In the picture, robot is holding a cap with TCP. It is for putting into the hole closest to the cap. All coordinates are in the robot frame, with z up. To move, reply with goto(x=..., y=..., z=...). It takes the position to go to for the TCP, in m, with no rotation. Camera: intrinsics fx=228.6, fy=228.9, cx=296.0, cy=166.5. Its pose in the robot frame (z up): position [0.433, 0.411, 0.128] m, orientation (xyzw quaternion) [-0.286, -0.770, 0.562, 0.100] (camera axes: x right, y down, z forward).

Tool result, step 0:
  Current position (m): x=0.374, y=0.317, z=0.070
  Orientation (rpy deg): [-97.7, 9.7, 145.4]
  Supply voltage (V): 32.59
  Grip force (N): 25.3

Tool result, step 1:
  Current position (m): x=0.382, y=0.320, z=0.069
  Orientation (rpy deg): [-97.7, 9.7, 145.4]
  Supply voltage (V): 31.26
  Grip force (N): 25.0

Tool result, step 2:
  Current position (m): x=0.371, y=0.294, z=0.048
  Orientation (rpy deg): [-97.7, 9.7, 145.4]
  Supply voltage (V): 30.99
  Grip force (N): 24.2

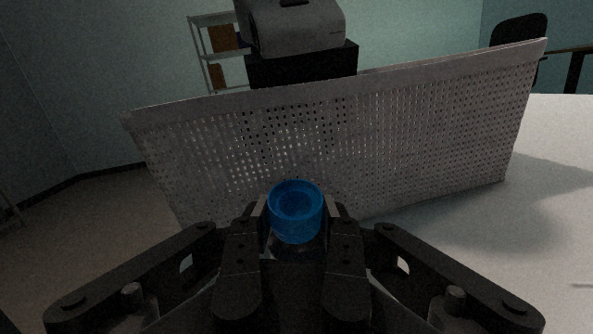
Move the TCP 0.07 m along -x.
goto(x=0.301, y=0.294, z=0.048)
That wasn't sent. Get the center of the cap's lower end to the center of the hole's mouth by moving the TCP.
goto(x=0.364, y=0.294, z=0.035)
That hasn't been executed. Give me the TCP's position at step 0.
x=0.374, y=0.317, z=0.070
